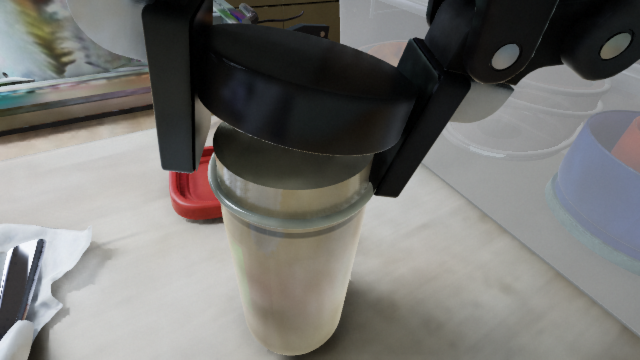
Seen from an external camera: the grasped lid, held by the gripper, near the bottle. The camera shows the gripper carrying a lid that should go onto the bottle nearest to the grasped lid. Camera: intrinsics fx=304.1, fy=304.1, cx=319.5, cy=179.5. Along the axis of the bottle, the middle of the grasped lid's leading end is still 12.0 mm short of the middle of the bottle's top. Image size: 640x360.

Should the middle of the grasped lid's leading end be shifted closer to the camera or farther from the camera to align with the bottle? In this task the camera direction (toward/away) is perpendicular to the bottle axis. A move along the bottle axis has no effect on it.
Farther

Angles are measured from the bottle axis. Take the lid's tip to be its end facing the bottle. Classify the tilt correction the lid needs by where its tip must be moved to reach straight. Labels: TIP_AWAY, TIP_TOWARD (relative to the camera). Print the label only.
TIP_AWAY

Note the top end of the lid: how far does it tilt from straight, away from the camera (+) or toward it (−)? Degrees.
7°

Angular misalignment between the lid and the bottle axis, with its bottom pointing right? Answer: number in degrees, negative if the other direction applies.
-10

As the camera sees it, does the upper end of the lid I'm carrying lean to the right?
Yes

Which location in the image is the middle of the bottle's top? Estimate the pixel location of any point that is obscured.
(295, 135)

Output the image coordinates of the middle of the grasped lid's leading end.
(304, 102)

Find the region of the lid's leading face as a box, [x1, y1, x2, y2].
[196, 66, 400, 156]

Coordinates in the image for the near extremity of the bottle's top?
(293, 190)

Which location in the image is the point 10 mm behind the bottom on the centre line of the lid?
(313, 61)

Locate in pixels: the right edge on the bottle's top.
(374, 137)

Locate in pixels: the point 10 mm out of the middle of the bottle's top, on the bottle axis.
(296, 102)

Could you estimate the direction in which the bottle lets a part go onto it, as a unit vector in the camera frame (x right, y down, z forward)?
[-0.06, 0.75, 0.66]

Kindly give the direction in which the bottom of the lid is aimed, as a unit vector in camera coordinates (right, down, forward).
[-0.24, 0.80, 0.55]

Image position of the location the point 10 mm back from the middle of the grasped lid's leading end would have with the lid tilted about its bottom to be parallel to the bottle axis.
(305, 61)

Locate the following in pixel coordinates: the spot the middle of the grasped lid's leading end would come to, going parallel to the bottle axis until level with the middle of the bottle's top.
(302, 142)
